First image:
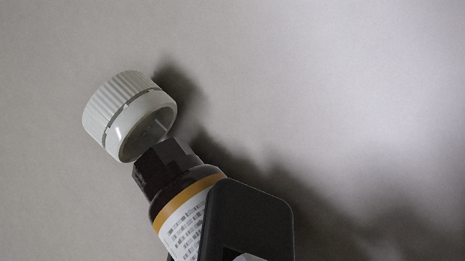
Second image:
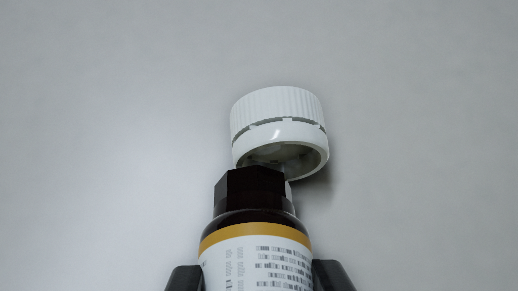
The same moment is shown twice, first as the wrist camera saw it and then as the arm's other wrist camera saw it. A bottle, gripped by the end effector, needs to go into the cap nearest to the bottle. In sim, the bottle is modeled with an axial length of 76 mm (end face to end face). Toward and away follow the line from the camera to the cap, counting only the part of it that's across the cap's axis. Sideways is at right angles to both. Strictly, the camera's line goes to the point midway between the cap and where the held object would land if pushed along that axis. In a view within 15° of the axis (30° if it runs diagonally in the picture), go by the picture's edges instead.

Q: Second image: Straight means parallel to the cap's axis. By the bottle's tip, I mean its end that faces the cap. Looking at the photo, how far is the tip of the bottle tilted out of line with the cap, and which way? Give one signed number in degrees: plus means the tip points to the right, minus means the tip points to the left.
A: 2°
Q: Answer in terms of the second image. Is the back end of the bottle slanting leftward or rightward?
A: It slants leftward.
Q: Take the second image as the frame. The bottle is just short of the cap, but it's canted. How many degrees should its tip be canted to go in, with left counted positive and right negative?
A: +2°
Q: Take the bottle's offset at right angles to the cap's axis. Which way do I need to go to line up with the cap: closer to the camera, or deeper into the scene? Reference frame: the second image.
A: Closer to the camera.
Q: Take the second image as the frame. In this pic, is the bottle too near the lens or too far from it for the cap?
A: Too far
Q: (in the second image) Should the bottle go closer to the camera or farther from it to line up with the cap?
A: Closer
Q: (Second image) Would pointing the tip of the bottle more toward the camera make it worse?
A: No
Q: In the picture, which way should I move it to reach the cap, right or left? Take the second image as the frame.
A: right
